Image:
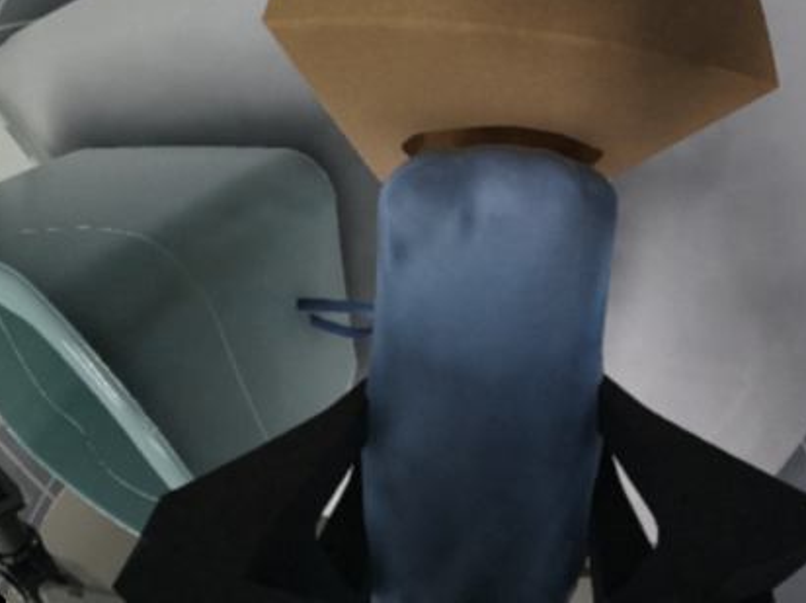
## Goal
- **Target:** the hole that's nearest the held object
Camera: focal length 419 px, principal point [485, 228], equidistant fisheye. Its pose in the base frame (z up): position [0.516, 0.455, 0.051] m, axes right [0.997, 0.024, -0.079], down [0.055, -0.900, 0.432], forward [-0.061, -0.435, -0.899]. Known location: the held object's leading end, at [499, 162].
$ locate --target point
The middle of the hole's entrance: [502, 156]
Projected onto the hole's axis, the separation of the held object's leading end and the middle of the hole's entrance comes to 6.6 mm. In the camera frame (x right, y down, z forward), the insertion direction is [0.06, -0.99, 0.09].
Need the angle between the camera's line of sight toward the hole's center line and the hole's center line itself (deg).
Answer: 74.7

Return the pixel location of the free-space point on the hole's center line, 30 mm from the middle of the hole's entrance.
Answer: [495, 262]

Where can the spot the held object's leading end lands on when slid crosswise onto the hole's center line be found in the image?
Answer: [500, 178]

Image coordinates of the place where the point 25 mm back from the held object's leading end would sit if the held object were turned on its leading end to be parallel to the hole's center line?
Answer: [493, 267]

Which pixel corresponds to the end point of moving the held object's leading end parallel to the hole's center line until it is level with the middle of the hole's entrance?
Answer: [500, 137]

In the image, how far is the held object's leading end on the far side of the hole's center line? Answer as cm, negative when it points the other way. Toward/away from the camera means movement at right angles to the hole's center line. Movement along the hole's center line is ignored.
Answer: -1.81

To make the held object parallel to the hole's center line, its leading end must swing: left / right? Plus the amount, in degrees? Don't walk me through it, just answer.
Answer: 0.6 deg right

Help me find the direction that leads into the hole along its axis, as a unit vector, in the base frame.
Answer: [0.00, 0.86, -0.52]

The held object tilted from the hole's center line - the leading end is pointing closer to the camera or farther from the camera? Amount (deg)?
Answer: 0.7 deg farther

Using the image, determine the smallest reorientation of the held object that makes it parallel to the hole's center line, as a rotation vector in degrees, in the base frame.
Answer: [1, 0, -1]
